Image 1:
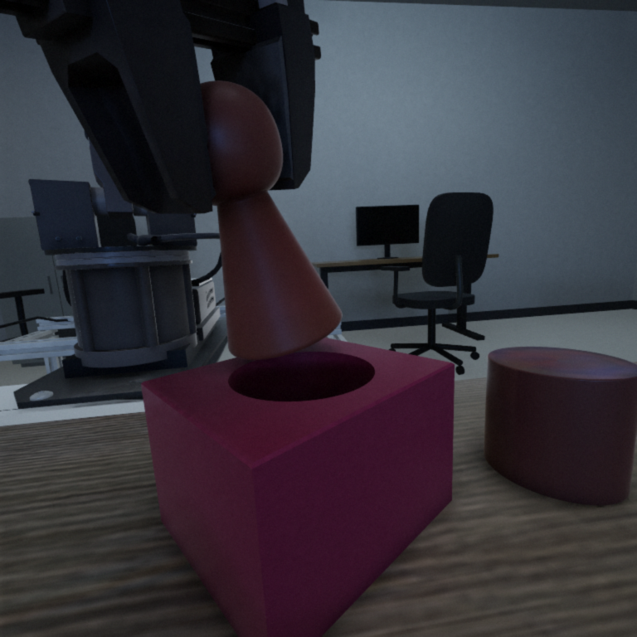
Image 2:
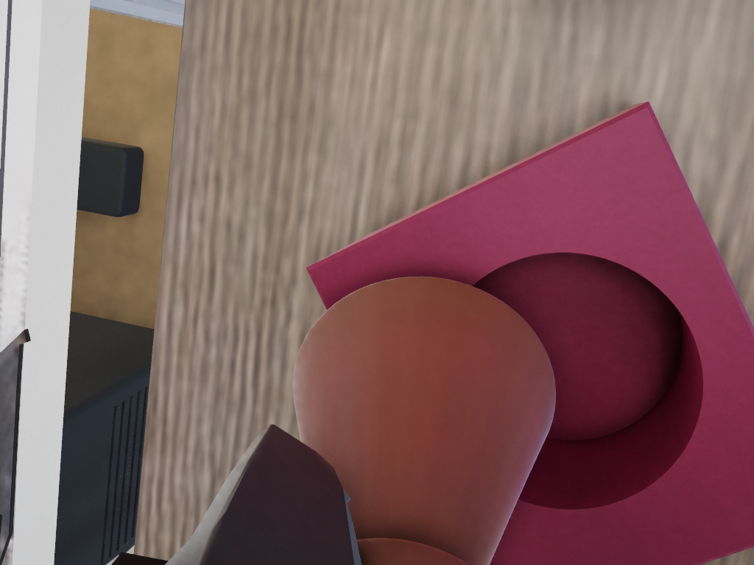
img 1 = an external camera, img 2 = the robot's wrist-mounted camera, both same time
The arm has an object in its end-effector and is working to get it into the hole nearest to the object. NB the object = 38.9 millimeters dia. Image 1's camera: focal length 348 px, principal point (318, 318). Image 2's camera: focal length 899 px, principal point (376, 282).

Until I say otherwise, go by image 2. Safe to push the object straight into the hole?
No. Swing the object's tail end 11 degrees left and 12 degrees closer to the camera, pivoting on its leading end. Move the object 19.3 mm right and 6.2 mm closer to the camera. Then push it straight in.
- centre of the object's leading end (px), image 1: (286, 330)
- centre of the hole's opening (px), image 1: (302, 371)
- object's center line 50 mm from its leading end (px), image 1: (234, 174)
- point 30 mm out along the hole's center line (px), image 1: (295, 264)
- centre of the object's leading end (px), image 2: (422, 391)
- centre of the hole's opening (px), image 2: (562, 384)
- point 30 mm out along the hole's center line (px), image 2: (555, 455)
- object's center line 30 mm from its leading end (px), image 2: (407, 525)
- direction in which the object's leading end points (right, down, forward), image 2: [0.11, -0.43, 0.90]
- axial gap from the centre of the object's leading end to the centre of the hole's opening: 7.8 mm
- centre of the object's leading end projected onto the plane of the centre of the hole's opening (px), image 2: (431, 376)
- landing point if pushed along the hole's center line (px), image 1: (287, 353)
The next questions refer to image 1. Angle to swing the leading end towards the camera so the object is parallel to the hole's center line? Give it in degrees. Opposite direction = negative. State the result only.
10
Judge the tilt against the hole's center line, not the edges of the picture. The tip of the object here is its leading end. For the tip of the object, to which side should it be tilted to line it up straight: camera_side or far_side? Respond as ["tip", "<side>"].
["tip", "camera_side"]
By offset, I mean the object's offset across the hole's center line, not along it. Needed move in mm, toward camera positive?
19.9 mm
